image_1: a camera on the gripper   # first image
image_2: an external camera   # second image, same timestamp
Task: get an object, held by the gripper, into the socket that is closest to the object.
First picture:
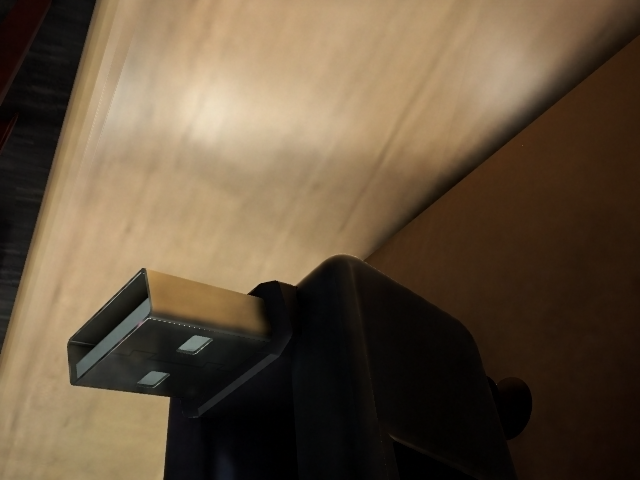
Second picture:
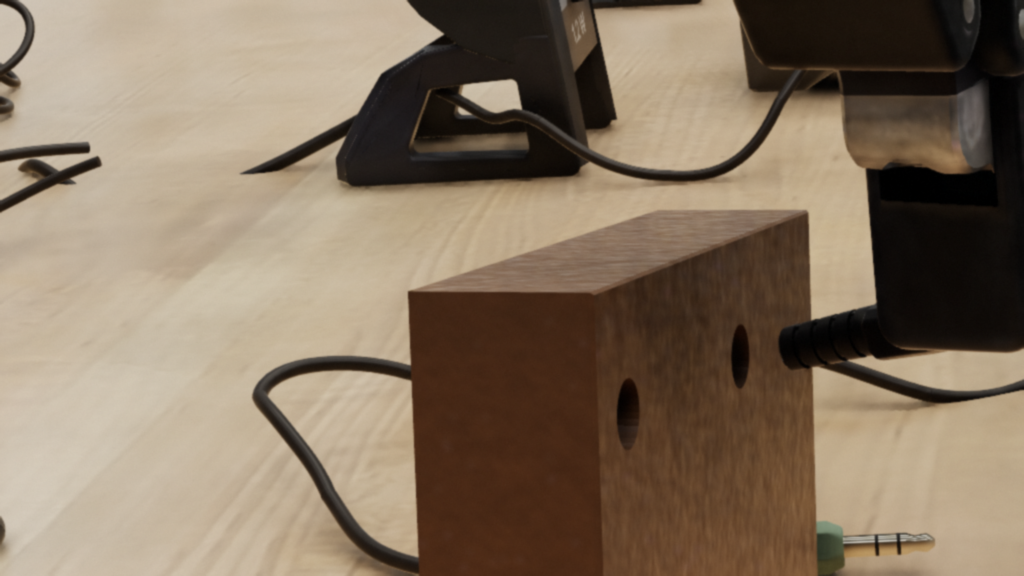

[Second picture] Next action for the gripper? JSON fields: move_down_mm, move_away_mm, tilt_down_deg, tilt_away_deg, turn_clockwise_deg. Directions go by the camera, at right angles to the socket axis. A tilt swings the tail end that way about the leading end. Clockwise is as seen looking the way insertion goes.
{"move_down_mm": 1.1, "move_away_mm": 2.4, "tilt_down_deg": 12, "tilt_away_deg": 14, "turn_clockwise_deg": 0}
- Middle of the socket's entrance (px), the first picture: (507, 408)
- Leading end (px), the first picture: (480, 397)
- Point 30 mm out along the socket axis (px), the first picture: (335, 347)
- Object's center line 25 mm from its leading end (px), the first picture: (362, 376)
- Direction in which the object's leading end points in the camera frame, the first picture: [0.68, 0.25, 0.69]
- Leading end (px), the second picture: (788, 349)
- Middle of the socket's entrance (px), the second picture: (740, 356)
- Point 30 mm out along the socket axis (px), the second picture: (948, 359)
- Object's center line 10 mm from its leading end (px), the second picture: (850, 335)
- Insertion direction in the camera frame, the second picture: [-0.94, -0.01, 0.34]
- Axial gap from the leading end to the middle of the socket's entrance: 7.6 mm
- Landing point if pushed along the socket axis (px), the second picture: (735, 348)
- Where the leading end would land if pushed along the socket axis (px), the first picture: (520, 412)
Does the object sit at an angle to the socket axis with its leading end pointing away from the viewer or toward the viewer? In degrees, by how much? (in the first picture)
18 degrees away
